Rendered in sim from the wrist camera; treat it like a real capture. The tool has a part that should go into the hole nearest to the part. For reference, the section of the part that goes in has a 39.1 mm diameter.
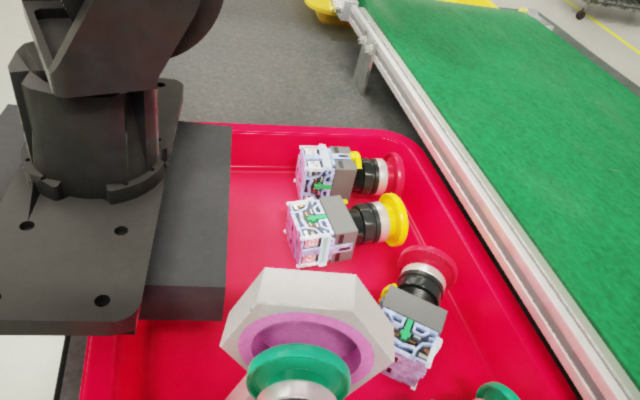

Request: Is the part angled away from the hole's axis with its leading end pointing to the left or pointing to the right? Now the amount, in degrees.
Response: Left, 4 deg
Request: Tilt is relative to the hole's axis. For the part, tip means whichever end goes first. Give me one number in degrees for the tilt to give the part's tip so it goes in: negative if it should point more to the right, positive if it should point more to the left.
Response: -4°
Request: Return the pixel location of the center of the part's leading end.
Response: x=299, y=367
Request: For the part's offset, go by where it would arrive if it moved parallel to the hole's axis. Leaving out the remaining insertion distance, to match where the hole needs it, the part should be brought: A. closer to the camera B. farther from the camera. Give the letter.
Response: A
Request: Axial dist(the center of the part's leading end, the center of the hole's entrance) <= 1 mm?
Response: Yes
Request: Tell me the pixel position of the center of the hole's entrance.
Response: x=305, y=354
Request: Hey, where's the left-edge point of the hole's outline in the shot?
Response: x=251, y=347
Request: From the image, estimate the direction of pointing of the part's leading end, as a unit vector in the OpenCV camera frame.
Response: [0.02, -0.62, 0.79]
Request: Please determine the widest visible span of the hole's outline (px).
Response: 110 px
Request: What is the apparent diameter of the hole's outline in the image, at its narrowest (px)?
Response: 62 px
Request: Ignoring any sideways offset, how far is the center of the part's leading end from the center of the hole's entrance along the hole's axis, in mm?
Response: 0.8 mm
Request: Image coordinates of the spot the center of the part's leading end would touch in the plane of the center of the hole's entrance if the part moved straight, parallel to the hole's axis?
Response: x=299, y=365
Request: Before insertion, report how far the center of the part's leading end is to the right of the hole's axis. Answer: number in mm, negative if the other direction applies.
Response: -1.8
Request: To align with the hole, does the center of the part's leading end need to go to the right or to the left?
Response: Right
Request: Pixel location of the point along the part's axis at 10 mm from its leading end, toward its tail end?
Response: x=297, y=391
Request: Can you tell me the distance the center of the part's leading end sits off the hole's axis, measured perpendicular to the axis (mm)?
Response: 8.2 mm
